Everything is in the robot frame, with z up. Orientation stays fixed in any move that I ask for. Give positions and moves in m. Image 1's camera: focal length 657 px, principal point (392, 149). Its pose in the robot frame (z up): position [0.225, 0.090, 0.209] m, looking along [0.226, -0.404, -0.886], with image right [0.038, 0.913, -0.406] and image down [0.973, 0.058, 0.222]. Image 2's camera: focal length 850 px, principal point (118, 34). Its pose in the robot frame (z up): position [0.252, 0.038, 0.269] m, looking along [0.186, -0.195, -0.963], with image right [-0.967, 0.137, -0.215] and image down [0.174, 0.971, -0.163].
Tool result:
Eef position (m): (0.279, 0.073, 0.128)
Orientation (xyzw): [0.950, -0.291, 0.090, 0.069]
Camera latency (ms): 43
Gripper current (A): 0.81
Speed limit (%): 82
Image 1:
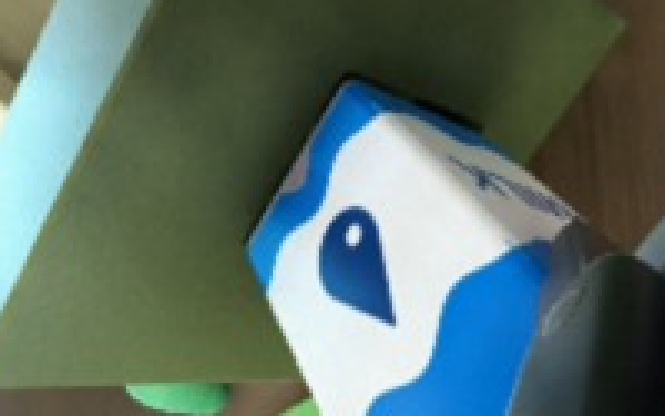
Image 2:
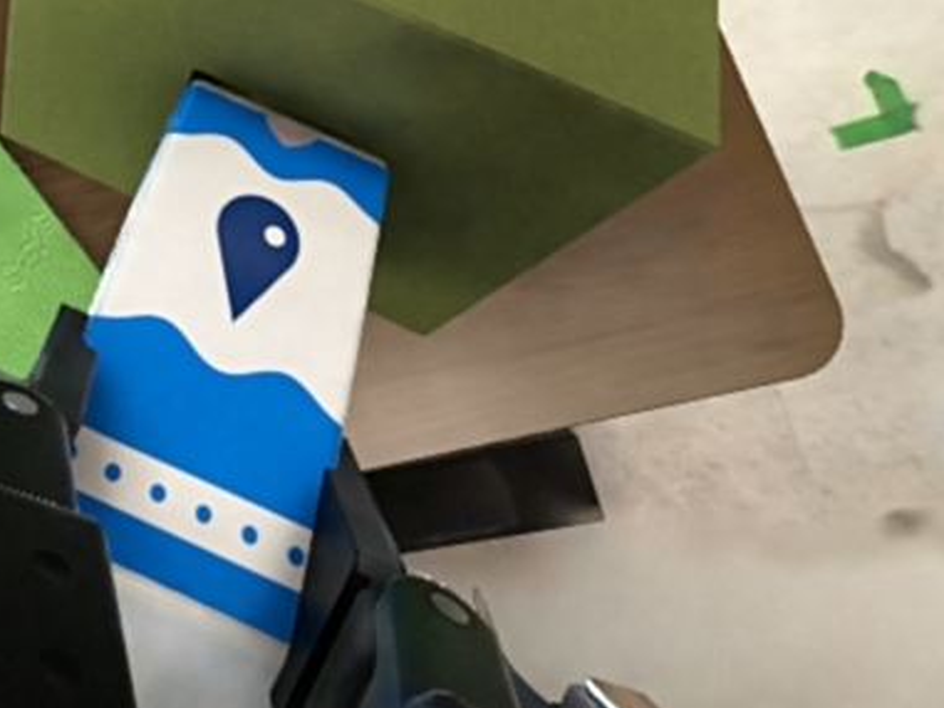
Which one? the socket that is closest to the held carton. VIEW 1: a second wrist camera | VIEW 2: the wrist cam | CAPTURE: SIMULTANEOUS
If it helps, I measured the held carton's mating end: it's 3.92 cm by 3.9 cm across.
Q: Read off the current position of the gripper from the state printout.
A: (0.279, 0.073, 0.128)
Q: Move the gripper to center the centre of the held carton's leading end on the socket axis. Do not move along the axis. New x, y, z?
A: (0.279, 0.074, 0.126)
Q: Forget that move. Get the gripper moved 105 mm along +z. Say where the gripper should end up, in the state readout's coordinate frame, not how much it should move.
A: (0.279, 0.073, 0.233)
